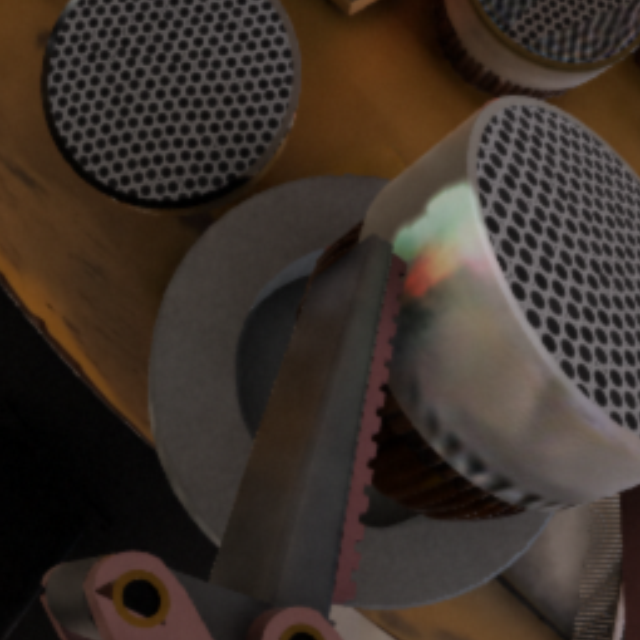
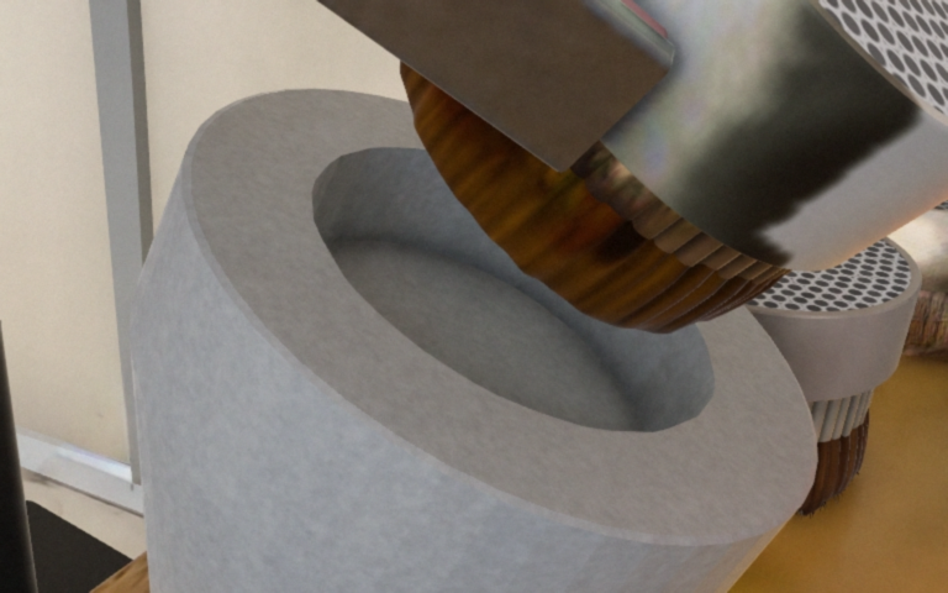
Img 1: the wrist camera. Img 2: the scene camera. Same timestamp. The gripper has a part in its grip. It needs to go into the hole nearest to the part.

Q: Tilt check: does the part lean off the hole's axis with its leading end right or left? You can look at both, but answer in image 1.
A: Left

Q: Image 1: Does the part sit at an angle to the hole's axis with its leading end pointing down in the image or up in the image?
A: Down

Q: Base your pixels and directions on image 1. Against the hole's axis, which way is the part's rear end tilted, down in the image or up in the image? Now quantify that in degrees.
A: 12.1 degrees up

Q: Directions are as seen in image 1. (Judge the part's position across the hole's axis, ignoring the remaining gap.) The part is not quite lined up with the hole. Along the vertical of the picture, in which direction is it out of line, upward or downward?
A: Downward

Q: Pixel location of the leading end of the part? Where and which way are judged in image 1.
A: (429, 371)

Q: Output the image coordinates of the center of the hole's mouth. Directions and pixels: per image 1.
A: (385, 379)

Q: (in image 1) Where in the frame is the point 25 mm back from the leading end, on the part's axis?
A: (504, 330)

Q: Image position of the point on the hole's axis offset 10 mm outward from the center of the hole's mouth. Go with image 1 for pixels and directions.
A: (397, 371)

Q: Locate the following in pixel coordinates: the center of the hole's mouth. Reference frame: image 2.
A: (521, 273)

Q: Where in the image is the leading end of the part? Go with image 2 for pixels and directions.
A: (577, 141)

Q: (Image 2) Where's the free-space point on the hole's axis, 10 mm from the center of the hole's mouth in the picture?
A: (546, 230)

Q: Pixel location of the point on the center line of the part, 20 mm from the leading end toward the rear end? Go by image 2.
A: (661, 69)

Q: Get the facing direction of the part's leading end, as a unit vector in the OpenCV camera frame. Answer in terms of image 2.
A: [-0.60, 0.47, 0.64]

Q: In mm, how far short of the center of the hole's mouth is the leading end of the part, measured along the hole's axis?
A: 28 mm

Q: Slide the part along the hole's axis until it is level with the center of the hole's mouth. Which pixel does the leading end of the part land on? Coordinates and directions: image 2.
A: (502, 270)

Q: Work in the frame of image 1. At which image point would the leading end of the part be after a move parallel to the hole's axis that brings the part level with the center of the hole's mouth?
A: (390, 394)

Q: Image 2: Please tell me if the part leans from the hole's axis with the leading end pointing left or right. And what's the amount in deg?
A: 17.3 degrees left

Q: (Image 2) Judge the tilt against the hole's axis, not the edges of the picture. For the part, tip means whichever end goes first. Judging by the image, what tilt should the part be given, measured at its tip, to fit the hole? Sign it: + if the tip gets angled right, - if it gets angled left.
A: 17.3°
